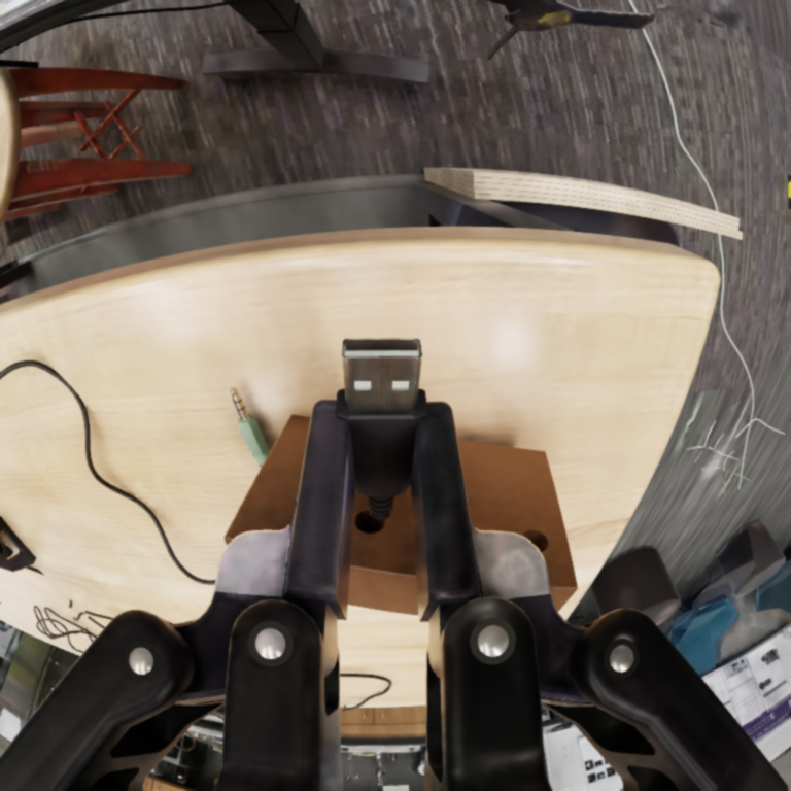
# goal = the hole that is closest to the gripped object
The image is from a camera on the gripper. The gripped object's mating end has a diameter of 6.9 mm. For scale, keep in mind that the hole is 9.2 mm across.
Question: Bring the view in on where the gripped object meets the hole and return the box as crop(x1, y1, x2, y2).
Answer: crop(260, 380, 480, 600)
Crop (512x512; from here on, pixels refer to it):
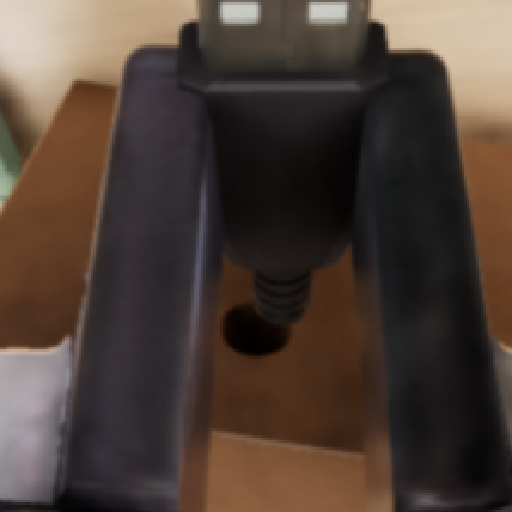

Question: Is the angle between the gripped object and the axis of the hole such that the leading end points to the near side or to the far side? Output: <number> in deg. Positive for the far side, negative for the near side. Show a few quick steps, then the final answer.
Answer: Leading end at (281, 302)
30 mm back along its center line: (282, 158)
If it were straight, that would be at (305, 95)
The difference has a component of 55.3 px to the near side
At about 6.78 px/mm, that's 55.3 / 6.78 = 8.2 mm
Its tail end leans asin(8.2 / 30) = 16° that way, so its leading end points to the far side
So: 16

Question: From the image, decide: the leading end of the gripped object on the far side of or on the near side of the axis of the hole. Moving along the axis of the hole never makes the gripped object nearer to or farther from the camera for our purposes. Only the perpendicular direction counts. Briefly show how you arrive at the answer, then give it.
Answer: Leading end at (281, 302), hole at (256, 328)
Gap along the axis ≈ 12.6 mm
Pushed straight in, it lands at (274, 366)
Its miss has a component of 35.7 px to the near side
Scale that way ≈ 6.1 px/mm
Offset = 35.7 / 6.1 = 5.9 mm
So: near side

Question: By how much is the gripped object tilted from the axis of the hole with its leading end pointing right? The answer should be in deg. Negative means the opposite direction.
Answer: 3

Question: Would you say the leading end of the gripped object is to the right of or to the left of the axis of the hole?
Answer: right

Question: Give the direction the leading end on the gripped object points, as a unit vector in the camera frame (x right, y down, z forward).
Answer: [-0.03, 0.66, 0.75]

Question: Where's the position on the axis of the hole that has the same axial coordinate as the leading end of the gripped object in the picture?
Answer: (261, 263)
